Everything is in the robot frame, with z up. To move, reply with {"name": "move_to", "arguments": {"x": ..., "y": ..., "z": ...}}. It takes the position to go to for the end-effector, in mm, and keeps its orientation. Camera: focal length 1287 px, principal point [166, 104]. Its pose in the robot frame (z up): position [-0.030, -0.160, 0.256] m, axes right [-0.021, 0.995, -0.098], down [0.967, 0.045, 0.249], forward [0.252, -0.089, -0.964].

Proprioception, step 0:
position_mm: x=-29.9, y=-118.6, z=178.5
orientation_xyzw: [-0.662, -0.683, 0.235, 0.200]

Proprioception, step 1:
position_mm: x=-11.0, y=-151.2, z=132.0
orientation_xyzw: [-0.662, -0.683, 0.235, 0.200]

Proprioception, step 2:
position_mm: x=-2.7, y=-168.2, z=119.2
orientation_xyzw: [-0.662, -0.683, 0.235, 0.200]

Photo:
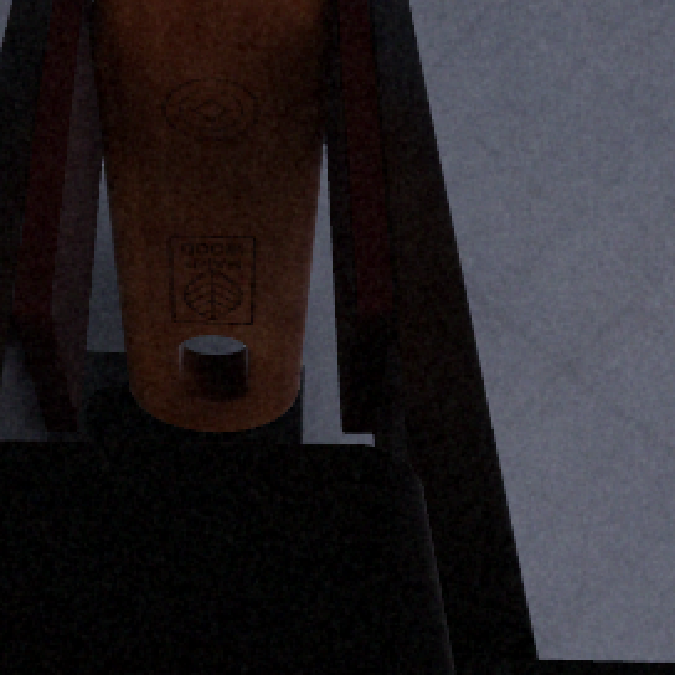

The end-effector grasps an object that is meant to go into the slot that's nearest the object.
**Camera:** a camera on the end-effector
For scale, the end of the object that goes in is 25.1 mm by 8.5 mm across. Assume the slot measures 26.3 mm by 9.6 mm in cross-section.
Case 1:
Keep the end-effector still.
{"name": "move_to", "arguments": {"x": -2.7, "y": -168.2, "z": 119.2}}
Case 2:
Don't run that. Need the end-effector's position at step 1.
x=-11.0, y=-151.2, z=132.0
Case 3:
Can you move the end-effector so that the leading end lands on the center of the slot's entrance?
{"name": "move_to", "arguments": {"x": -1.1, "y": -175.1, "z": 118.7}}
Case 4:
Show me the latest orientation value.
[-0.662, -0.683, 0.235, 0.200]
